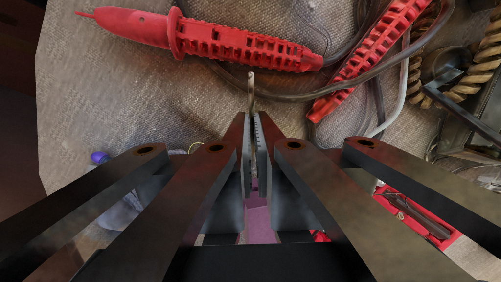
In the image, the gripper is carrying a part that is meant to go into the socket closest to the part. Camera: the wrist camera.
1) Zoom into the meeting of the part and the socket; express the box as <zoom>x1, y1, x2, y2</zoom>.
<zoom>190, 120, 290, 220</zoom>
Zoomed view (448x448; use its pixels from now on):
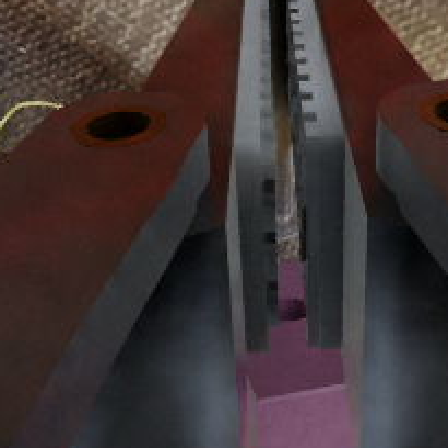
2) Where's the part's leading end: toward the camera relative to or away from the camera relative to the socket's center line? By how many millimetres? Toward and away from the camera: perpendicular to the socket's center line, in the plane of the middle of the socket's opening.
Toward, 8 mm
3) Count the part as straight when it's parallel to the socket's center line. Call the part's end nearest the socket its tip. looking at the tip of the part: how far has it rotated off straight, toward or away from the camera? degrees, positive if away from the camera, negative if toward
+18°
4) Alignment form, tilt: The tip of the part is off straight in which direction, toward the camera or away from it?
The tip is off straight by 18° away from the camera.
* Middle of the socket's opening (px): [288, 309]
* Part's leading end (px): [283, 231]
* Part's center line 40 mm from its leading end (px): [278, 30]
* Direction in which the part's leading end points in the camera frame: [0.03, 0.85, 0.52]
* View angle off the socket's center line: 59 degrees
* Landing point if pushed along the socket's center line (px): [285, 333]
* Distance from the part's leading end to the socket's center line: 8 mm
